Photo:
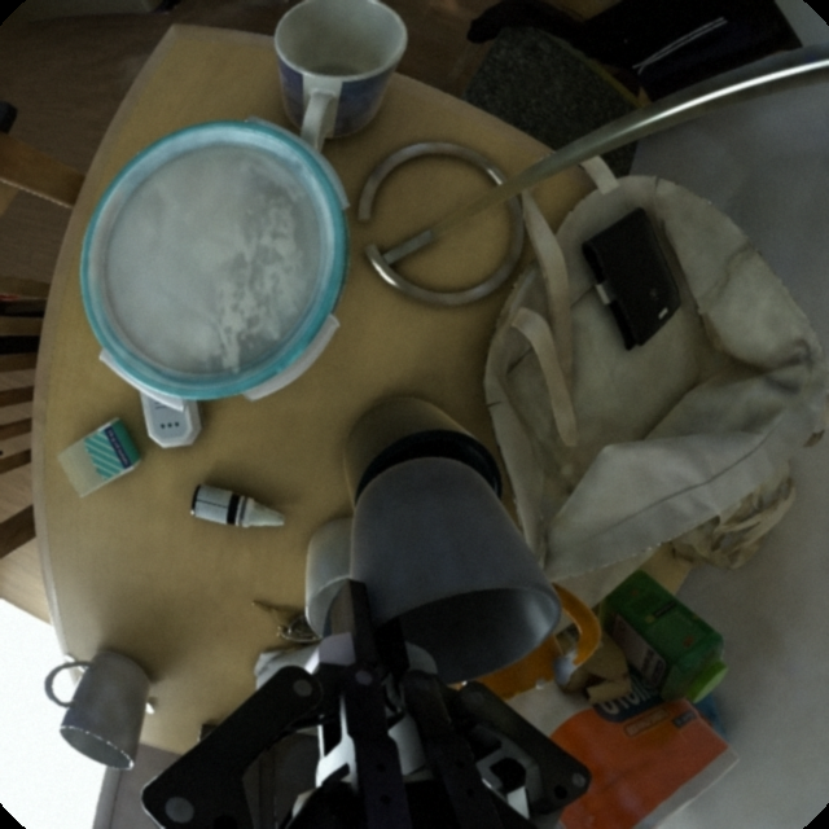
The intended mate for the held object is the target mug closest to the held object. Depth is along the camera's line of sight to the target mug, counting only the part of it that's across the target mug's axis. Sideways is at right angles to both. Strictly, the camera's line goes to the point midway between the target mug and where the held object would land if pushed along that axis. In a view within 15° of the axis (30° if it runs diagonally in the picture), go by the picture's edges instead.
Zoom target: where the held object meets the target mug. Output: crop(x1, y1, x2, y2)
crop(230, 370, 650, 790)
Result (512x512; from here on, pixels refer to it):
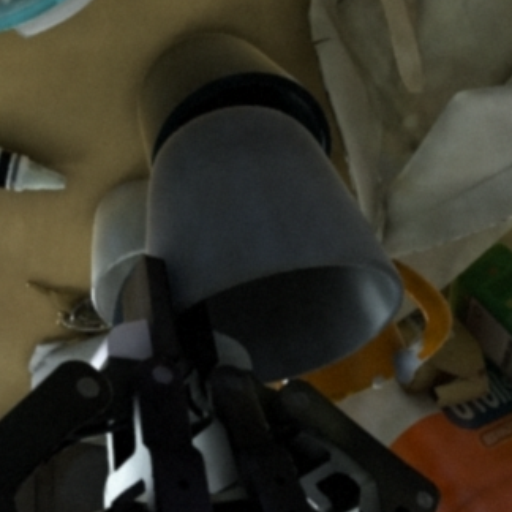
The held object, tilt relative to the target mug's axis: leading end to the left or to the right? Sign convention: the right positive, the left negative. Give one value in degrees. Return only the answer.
10
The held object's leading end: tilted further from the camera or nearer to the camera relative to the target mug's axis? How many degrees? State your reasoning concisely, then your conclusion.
Leading end at (235, 172)
50 mm back along its center line: (259, 260)
If it were straight, that would be at (270, 236)
The difference has a component of 18.0 px further from the camera
At about 1.96 px/mm, that's 18.0 / 1.96 = 9.2 mm
Its tail end leans asin(9.2 / 50) = 11° that way, so its leading end points nearer to the camera
=> nearer, 11 deg
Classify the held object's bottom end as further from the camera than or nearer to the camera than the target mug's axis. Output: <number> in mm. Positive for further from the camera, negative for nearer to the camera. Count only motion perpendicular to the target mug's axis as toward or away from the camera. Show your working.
Leading end at (235, 172), target mug at (247, 164)
Gap along the axis ≈ 20.3 mm
Pushed straight in, it lands at (224, 153)
Its miss has a component of 21.0 px nearer to the camera
Scale that way ≈ 1.72 px/mm
Offset = 21.0 / 1.72 = 12.2 mm
=> -12.2
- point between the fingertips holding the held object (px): (159, 278)
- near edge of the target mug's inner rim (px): (208, 95)
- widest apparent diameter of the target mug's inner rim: 170 px
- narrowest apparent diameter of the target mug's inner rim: 142 px
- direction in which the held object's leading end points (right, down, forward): [-0.17, -0.48, 0.86]
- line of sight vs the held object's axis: 45 deg
